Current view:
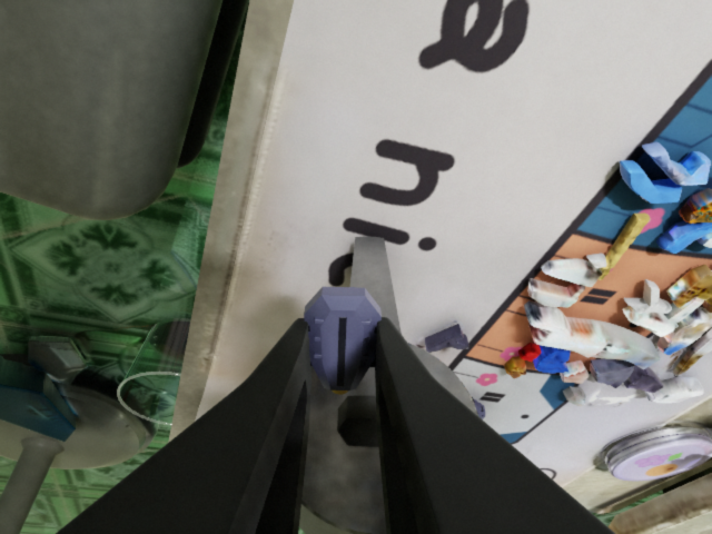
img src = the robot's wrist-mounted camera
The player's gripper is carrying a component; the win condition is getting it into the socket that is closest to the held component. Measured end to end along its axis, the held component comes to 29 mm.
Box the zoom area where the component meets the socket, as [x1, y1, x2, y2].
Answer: [260, 250, 510, 500]
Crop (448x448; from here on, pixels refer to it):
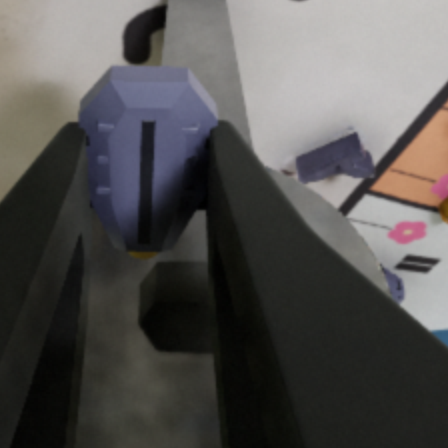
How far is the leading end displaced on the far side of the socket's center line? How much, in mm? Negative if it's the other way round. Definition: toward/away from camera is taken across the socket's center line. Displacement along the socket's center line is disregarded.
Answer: -1.2
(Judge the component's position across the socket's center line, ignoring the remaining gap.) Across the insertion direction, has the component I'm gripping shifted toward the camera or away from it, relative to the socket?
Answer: It has shifted toward the camera.
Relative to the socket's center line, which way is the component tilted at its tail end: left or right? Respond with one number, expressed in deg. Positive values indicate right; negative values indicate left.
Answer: -1.6
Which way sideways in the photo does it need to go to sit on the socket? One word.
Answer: right
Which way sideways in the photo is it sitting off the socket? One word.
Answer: left
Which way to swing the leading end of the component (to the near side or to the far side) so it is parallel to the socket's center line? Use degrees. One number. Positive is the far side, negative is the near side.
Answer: +18.0
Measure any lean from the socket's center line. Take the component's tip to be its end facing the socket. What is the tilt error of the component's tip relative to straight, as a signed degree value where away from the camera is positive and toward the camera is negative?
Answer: -18.0°
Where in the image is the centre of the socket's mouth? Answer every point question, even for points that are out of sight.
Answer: (209, 305)
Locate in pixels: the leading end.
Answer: (143, 247)
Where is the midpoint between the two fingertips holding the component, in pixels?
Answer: (149, 154)
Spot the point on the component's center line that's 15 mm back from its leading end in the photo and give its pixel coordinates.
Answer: (146, 161)
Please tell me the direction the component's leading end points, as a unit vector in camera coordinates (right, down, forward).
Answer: [-0.04, 0.89, 0.45]
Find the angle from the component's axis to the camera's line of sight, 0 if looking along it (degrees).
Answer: 48.8
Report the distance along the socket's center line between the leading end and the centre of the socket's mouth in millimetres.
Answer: 17.1 mm
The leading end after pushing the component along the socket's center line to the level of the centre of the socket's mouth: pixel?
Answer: (141, 304)
